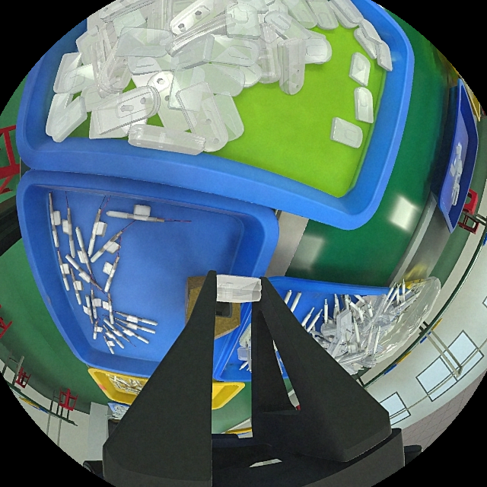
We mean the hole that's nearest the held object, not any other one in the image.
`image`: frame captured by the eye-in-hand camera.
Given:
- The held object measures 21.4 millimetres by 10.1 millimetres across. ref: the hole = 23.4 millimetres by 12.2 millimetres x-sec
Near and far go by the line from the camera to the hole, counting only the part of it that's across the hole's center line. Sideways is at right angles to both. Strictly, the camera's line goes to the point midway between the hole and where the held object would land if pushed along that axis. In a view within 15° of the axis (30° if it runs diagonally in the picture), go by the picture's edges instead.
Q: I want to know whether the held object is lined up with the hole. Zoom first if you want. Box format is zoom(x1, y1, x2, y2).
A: zoom(140, 180, 290, 330)
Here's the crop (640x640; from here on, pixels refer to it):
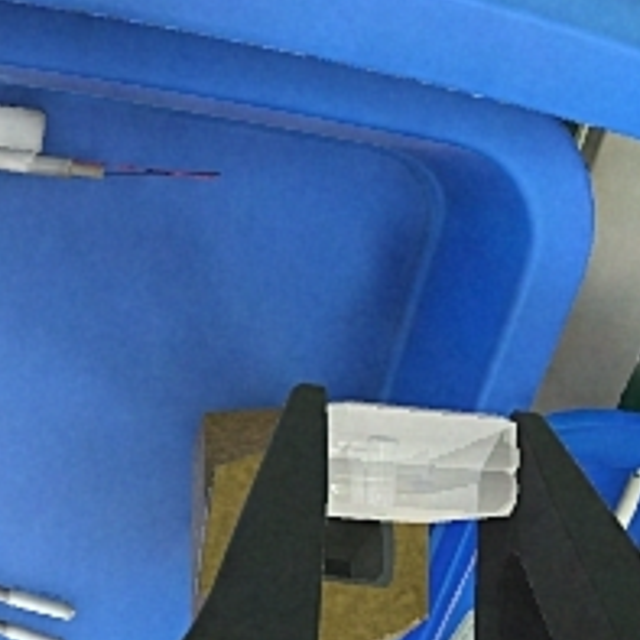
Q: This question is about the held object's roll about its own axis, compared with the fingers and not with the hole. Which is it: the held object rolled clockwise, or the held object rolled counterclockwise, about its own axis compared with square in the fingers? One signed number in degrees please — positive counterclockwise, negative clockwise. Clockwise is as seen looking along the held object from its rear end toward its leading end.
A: +1.3
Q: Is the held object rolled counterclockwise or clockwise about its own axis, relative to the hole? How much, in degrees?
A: Counterclockwise, 1.8°
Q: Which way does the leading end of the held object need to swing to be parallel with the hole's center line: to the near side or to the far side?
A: Near side
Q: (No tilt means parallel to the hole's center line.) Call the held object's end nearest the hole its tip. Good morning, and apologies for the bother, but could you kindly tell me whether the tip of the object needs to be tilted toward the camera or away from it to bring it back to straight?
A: Toward
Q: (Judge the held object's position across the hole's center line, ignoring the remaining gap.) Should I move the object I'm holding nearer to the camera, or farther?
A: I should move it nearer.
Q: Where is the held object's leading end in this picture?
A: (357, 486)
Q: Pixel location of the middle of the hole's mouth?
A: (319, 542)
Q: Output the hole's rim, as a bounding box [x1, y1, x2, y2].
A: [251, 501, 384, 581]
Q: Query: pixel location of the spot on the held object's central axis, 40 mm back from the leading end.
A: (407, 465)
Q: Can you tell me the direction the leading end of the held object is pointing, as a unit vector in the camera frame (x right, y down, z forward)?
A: [-0.24, 0.32, 0.92]
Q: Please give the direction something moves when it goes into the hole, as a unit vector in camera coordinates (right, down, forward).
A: [-0.31, 0.60, 0.74]
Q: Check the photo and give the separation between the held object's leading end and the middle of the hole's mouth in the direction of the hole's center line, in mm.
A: 22.1 mm
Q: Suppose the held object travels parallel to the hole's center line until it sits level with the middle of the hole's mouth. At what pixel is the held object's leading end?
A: (329, 532)
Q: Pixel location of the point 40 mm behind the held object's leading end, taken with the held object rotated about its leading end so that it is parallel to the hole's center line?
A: (436, 354)
